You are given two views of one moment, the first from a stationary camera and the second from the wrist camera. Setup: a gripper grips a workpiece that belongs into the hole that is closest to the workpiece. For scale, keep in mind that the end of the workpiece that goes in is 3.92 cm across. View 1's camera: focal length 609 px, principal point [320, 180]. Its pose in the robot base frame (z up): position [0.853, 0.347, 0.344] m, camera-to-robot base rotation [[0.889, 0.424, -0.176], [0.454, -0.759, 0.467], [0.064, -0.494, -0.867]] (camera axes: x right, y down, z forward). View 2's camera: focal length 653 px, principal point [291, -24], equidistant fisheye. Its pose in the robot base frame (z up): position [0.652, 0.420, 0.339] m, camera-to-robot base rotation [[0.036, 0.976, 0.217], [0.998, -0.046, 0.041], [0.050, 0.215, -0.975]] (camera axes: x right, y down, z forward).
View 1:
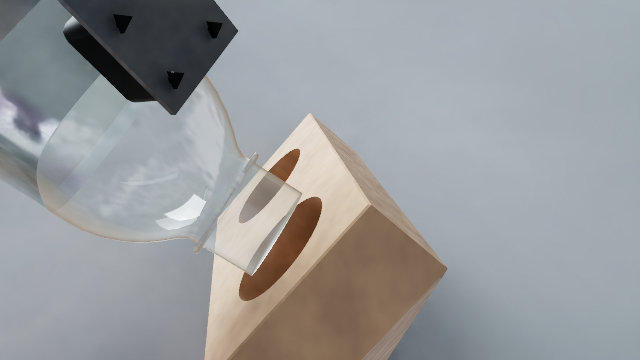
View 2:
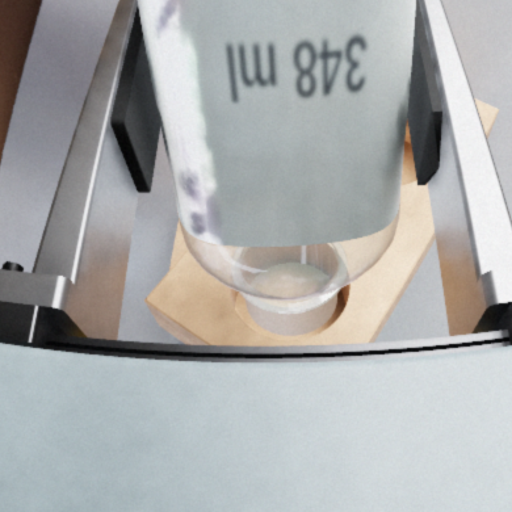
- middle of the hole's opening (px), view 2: [289, 284]
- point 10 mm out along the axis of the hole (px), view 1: [257, 230]
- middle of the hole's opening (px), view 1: [279, 247]

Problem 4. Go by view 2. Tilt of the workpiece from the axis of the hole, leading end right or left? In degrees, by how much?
right, 1°
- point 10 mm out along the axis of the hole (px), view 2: [289, 274]

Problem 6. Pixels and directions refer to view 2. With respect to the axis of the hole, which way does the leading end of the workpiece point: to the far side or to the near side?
near side

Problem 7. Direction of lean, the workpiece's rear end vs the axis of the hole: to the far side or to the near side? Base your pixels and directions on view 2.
far side
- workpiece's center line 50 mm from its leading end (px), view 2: [285, 208]
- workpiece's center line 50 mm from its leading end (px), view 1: [150, 155]
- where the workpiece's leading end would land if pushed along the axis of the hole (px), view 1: [289, 243]
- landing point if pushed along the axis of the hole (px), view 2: [291, 303]
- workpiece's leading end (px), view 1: [277, 233]

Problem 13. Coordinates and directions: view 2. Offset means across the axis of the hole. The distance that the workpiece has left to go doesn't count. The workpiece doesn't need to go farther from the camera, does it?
Yes, it does.
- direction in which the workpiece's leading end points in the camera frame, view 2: [0.03, 0.88, 0.47]
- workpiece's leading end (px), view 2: [291, 298]
